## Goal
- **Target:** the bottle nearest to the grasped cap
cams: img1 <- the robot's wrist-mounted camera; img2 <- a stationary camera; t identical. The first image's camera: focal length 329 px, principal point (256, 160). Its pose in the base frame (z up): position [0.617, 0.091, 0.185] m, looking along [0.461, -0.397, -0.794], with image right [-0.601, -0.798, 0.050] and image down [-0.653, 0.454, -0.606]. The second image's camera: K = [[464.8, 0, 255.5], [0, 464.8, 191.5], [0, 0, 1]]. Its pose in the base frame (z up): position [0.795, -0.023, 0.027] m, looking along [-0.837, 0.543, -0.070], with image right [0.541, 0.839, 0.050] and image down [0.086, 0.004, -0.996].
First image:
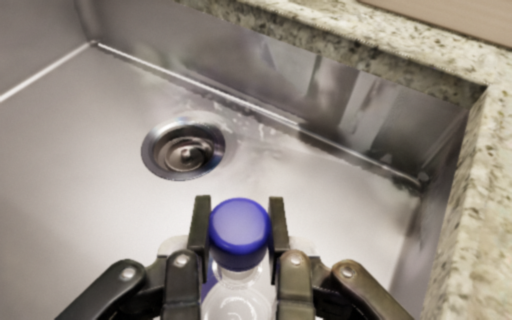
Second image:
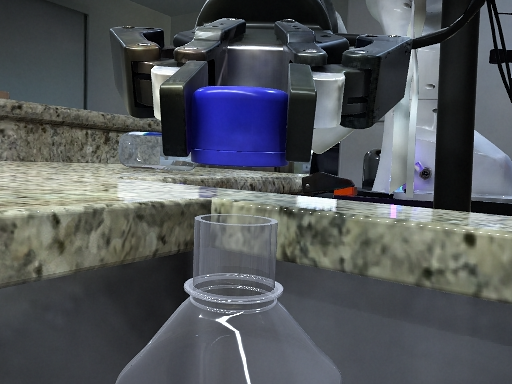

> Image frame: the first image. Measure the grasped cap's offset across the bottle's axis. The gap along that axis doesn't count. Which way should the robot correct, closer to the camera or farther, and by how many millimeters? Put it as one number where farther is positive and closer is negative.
+3.0 mm
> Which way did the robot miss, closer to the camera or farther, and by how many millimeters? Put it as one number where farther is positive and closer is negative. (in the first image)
-3.0 mm
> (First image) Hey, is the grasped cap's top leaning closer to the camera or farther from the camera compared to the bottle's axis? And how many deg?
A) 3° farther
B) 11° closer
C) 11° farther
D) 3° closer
A
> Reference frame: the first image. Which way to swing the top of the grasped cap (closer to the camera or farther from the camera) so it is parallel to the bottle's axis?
Closer
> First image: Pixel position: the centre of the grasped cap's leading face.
(238, 243)
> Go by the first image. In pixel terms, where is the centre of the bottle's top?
(238, 250)
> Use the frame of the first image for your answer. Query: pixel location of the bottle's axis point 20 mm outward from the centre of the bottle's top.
(238, 235)
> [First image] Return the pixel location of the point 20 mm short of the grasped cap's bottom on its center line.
(239, 223)
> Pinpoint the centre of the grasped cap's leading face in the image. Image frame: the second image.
(239, 163)
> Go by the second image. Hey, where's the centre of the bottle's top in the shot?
(236, 219)
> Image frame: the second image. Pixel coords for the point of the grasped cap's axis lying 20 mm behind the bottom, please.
(242, 97)
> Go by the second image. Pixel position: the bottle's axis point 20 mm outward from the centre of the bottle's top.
(239, 153)
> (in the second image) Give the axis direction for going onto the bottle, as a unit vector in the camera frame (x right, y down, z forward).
[-0.05, 1.00, 0.07]
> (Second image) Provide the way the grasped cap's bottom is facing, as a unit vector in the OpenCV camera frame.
[-0.04, 0.99, 0.13]
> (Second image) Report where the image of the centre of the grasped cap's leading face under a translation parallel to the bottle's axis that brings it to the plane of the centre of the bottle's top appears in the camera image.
(237, 218)
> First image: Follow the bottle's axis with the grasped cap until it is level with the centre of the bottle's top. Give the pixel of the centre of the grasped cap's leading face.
(238, 256)
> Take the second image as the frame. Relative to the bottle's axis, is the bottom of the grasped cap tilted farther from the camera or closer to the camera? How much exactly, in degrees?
Farther, 3°
